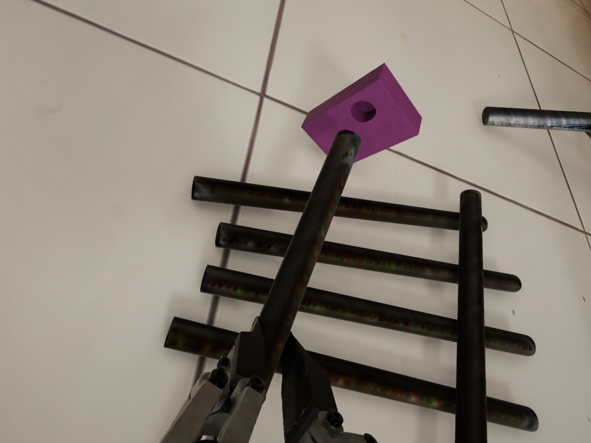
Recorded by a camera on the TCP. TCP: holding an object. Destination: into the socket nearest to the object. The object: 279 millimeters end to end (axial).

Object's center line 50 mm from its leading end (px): (325, 197)
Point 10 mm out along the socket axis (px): (360, 119)
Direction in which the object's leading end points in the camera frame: [0.36, -0.83, 0.43]
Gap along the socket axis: 35 mm
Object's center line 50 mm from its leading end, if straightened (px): (328, 191)
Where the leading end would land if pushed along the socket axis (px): (359, 110)
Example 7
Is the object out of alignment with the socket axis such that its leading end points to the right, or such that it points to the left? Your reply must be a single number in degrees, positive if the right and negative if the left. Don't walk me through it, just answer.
1
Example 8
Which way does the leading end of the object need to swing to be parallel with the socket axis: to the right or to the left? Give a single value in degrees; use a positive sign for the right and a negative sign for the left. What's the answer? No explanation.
-1
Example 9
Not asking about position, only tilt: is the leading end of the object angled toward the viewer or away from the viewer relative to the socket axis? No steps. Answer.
Toward
